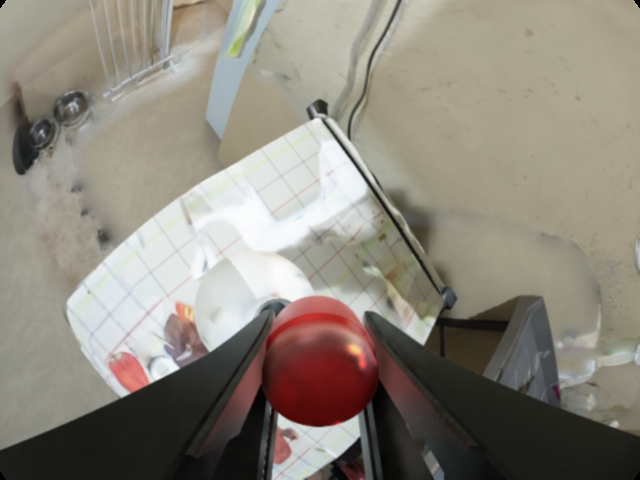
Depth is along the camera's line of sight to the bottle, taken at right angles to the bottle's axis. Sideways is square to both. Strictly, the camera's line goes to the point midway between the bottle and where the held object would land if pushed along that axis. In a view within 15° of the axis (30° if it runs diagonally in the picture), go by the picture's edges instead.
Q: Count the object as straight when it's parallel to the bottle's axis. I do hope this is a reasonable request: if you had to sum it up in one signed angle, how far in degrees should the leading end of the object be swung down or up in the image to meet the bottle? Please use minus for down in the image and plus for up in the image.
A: -18°

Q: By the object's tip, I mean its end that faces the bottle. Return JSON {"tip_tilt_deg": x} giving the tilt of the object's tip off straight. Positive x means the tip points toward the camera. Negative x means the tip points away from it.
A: {"tip_tilt_deg": -16}

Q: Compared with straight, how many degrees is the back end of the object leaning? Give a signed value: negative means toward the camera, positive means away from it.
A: -16°

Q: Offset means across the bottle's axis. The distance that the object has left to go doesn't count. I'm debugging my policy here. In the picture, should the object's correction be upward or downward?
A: Downward

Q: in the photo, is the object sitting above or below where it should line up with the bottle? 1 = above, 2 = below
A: 1

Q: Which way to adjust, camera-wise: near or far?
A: Near.
